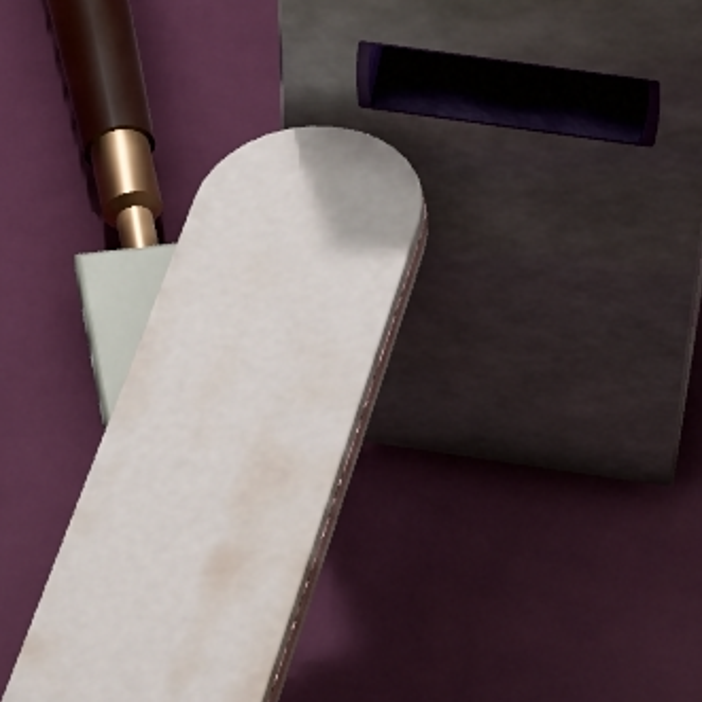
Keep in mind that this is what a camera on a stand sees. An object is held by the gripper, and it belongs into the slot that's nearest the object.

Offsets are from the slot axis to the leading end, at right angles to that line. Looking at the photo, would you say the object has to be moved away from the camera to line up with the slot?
No
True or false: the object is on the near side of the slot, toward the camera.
False
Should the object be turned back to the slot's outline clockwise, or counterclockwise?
clockwise
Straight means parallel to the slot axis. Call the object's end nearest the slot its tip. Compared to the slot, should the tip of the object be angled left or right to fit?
Left.
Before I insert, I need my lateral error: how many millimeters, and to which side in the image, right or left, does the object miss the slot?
13.0 mm, left
